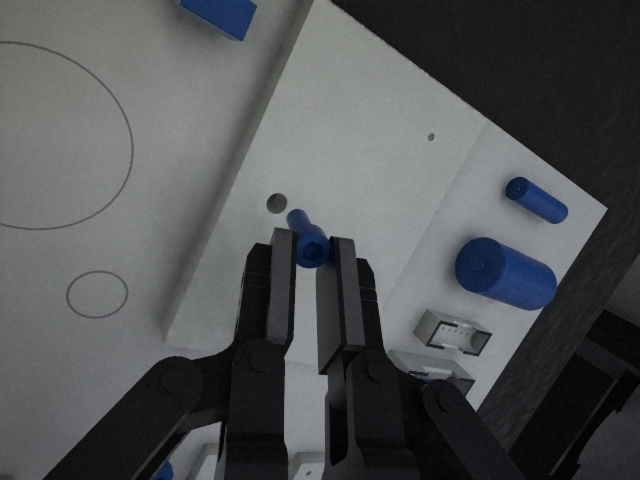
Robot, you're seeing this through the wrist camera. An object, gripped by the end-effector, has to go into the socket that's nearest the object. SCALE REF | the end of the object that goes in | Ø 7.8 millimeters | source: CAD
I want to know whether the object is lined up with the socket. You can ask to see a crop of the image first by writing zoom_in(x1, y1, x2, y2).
zoom_in(240, 140, 370, 270)
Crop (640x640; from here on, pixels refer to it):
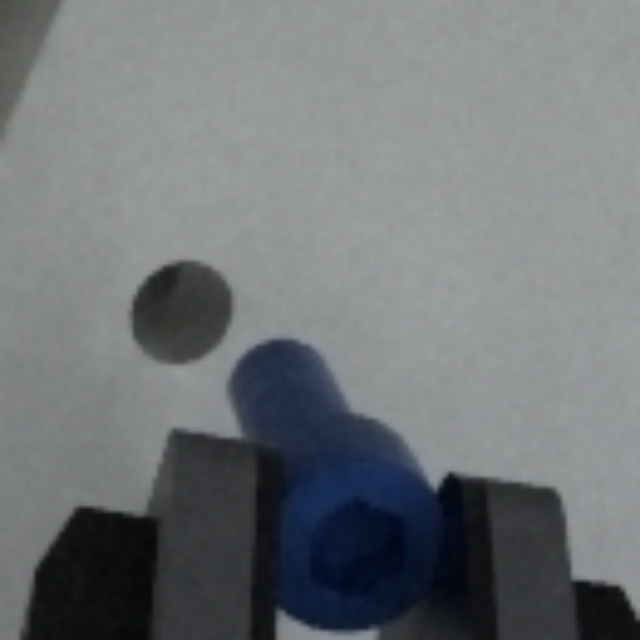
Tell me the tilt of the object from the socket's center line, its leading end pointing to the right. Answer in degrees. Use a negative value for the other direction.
+12
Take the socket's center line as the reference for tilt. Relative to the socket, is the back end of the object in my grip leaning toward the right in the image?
No
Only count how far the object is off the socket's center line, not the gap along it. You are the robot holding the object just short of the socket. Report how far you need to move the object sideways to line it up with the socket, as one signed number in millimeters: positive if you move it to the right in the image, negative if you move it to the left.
+0.7 mm
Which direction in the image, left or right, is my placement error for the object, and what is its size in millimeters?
Left, 0.7 mm
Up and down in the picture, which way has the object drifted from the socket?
Up
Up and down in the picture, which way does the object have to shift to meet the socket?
Down
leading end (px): (278, 385)
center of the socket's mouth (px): (182, 313)
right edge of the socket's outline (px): (232, 305)
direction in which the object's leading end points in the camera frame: [-0.23, -0.43, 0.87]
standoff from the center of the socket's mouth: 22.7 mm
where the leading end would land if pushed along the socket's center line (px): (173, 286)
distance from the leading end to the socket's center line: 2.7 mm
